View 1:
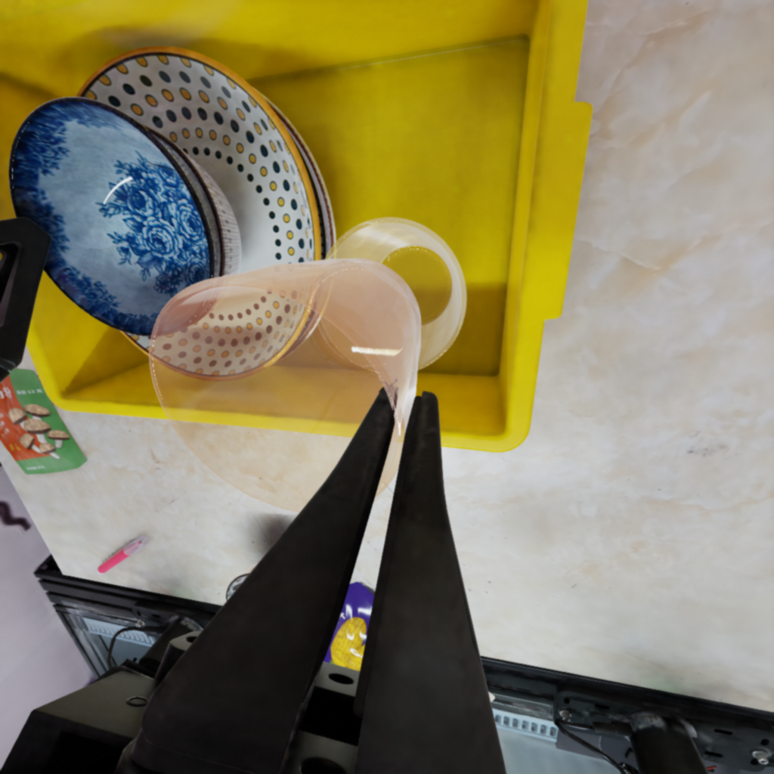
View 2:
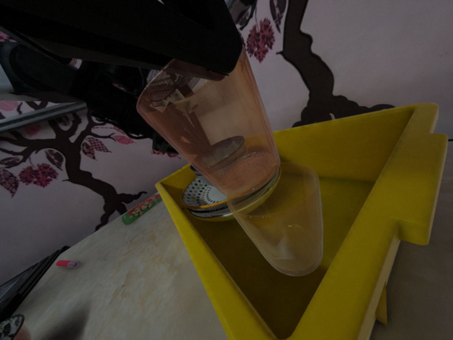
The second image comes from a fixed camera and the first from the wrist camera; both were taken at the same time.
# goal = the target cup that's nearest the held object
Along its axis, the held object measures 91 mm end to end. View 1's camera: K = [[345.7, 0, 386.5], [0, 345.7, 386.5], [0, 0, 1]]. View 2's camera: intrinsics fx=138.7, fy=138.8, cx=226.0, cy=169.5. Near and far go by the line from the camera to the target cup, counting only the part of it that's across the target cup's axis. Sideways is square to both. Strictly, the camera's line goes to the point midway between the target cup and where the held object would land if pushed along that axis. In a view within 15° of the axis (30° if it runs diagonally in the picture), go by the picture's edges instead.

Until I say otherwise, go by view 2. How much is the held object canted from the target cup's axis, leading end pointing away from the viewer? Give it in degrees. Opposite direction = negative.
3.6
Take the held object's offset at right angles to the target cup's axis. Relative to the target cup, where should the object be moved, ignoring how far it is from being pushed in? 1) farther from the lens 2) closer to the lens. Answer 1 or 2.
2
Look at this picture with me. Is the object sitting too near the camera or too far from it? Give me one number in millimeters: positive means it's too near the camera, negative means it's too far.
-3.7 mm
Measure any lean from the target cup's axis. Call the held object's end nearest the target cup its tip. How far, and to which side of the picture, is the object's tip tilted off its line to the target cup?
8.2° to the right
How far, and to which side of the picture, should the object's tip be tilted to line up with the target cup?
8.2° to the left
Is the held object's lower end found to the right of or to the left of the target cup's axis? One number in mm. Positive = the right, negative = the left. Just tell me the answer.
-11.7
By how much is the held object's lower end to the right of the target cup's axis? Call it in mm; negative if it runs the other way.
-11.7
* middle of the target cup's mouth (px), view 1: [387, 302]
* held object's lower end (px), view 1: [363, 320]
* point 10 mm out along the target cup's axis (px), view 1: [383, 305]
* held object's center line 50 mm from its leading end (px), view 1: [323, 361]
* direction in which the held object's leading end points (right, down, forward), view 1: [0.26, -0.49, 0.83]
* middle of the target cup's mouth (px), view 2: [266, 184]
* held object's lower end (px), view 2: [248, 174]
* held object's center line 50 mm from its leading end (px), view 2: [219, 128]
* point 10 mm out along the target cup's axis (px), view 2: [262, 175]
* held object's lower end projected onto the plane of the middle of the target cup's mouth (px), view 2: [254, 186]
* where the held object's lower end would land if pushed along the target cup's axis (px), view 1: [370, 315]
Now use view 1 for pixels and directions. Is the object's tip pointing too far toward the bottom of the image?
No
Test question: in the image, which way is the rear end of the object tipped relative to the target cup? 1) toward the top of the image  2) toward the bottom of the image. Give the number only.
2
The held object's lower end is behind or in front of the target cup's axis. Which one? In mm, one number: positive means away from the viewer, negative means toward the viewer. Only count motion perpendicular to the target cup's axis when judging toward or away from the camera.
12.2
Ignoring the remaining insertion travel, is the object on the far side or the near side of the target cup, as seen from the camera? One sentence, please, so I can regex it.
It is on the far side.
